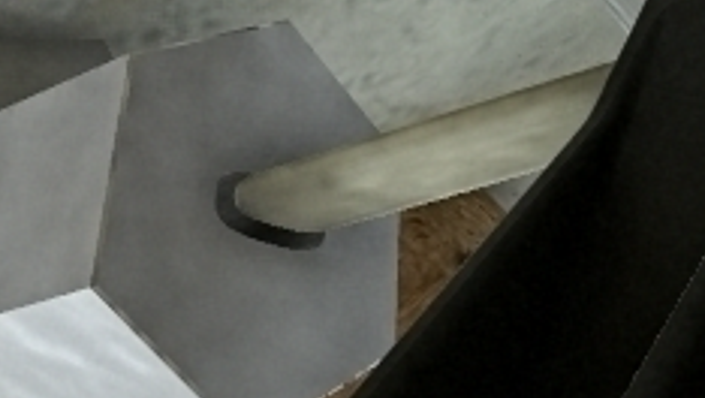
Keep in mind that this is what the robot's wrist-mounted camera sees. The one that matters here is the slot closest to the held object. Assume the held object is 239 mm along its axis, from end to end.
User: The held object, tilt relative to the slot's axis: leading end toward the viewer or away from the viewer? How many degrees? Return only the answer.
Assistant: away, 1°
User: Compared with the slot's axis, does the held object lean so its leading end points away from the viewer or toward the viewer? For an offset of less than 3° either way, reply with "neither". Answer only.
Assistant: neither
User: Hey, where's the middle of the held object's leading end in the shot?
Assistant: (272, 209)
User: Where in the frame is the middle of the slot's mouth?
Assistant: (273, 211)
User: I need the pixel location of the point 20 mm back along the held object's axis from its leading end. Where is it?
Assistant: (370, 179)
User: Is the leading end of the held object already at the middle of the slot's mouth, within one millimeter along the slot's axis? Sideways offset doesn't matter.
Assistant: yes
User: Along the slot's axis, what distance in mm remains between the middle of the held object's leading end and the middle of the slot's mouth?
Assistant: 0.3 mm
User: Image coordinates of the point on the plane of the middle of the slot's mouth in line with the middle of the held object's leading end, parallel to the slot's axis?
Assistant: (271, 209)
